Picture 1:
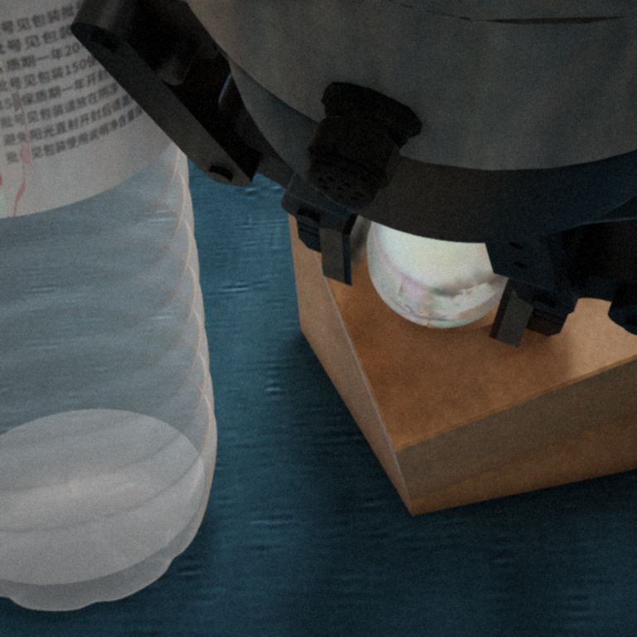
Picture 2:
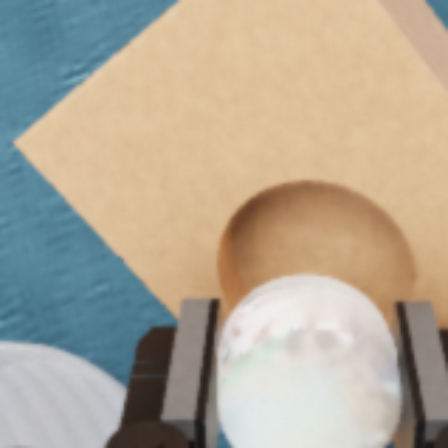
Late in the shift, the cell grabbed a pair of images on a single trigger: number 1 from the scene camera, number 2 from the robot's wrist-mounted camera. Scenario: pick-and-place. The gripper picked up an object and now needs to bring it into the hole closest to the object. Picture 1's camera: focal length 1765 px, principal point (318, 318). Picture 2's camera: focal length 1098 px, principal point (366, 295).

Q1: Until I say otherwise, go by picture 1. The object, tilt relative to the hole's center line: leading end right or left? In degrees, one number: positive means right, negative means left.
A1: -11

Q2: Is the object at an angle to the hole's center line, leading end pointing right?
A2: No

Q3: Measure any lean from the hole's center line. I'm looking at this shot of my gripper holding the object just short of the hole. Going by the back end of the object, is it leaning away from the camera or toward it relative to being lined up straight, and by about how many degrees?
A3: Toward the camera, 3°

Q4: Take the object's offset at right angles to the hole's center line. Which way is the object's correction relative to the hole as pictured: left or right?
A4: Right

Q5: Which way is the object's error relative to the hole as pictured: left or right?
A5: Left

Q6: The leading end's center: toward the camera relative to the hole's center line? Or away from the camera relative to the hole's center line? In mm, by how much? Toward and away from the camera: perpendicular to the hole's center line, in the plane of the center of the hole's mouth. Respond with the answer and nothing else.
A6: 8.0 mm toward

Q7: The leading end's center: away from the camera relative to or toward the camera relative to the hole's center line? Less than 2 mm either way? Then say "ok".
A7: Toward

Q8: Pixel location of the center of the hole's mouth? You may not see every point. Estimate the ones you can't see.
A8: (455, 252)

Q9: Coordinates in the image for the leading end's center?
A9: (439, 261)

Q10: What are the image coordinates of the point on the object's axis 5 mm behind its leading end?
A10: (441, 251)

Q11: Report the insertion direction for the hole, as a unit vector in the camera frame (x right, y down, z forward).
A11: [0.15, 0.40, 0.90]

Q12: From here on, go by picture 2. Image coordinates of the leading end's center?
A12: (306, 352)

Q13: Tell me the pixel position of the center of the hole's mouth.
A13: (315, 274)

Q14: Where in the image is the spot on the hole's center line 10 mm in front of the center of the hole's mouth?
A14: (307, 299)

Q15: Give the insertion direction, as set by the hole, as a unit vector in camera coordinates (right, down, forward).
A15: [0.11, -0.46, 0.88]

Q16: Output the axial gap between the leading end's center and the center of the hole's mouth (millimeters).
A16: 13.8

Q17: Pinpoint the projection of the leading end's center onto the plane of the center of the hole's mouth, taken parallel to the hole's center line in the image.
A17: (317, 316)

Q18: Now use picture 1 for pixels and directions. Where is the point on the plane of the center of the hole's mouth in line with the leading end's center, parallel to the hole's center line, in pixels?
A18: (444, 287)
